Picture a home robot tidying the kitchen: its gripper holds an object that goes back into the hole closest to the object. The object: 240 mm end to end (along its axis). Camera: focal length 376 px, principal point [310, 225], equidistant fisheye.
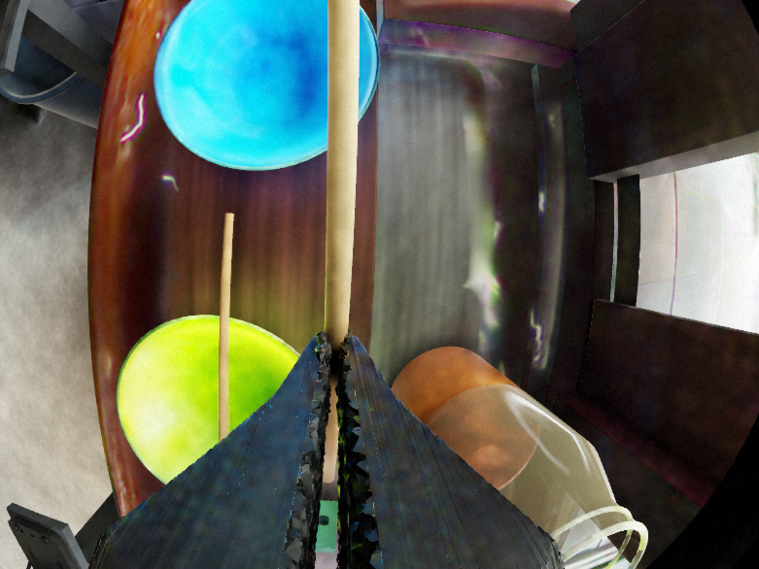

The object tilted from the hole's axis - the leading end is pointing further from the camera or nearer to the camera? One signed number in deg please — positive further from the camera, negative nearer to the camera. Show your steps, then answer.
If it were straight, the object would be seen about 26° from end-on
It's seen about 17° from end-on
Its tail end leans 26 - 17 = 9° nearer to the camera, so its leading end points further from the camera
Answer: 9
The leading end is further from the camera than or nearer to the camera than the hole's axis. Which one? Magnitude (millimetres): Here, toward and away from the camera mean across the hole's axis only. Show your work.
Leading end at [327, 477], hole at [323, 520]
Gap along the axis ≈ 78.9 mm
Pushed straight in, it lands at [322, 524]
Its miss has a component of 4.0 px nearer to the camera
Scale that way ≈ 1.31 px/mm
Offset = 4.0 / 1.31 = 3.1 mm
Answer: Nearer, 3.1 mm
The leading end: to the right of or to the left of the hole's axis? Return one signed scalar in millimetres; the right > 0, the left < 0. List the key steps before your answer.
Leading end at [327, 477], hole at [323, 520]
Gap along the axis ≈ 78.9 mm
Pushed straight in, it lands at [322, 524]
Its miss has a component of 1.3 px to the left
Scale that way ≈ 1.53 px/mm
Offset = 1.3 / 1.53 = 0.8 mm
Answer: -0.8
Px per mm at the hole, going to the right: 1.5
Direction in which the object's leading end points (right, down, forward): [0.02, 0.83, 0.56]
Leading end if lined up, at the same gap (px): [329, 472]
